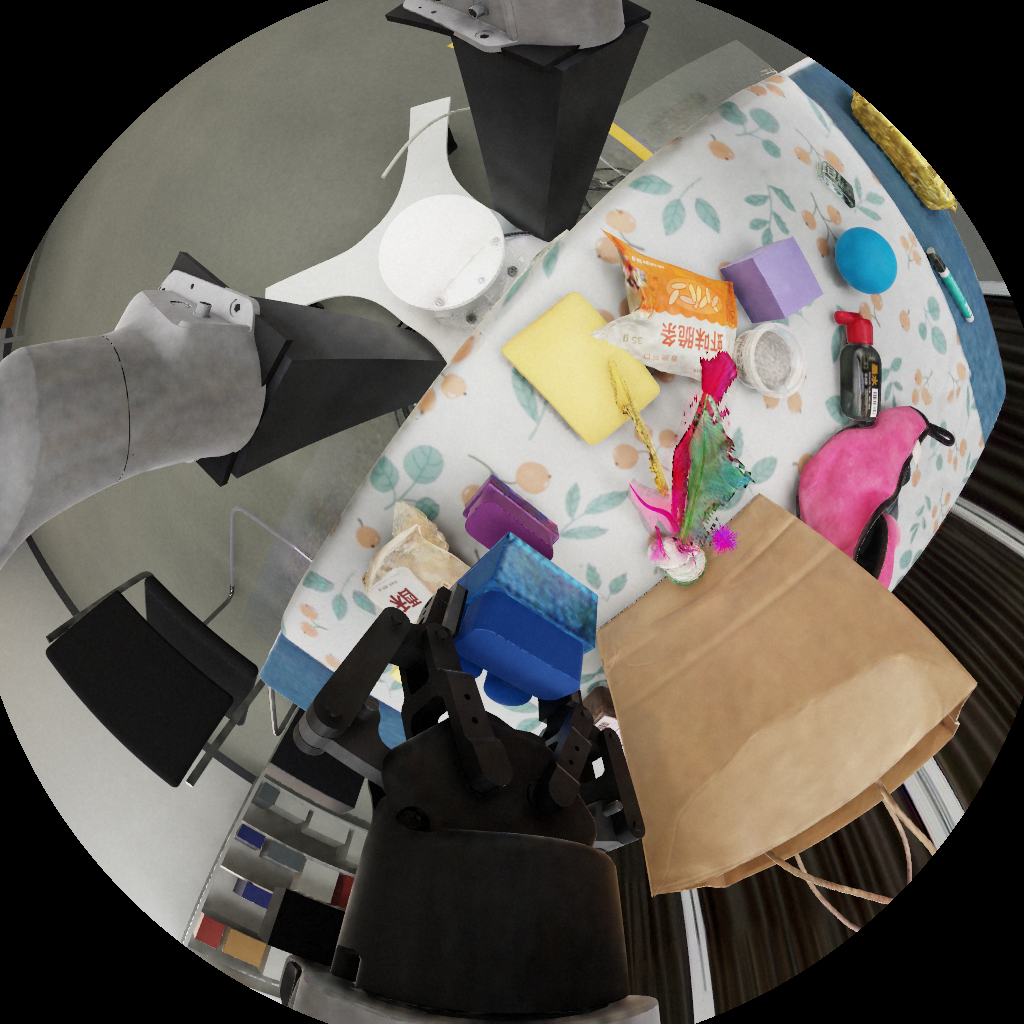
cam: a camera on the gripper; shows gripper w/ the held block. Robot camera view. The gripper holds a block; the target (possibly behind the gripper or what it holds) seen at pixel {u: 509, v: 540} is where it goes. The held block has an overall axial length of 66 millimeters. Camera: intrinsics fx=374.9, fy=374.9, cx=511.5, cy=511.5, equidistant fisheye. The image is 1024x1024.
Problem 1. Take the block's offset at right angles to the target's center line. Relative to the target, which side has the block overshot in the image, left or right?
Right
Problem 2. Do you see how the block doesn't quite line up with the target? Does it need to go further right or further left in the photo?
It needs to go further left.
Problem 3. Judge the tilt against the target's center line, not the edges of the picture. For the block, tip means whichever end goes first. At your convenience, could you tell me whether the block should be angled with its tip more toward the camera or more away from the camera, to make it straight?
Away
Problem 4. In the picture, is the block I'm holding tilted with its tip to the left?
No
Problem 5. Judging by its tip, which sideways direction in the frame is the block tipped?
Right
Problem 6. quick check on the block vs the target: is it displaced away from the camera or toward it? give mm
away from the camera, 16 mm
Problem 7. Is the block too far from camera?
Yes
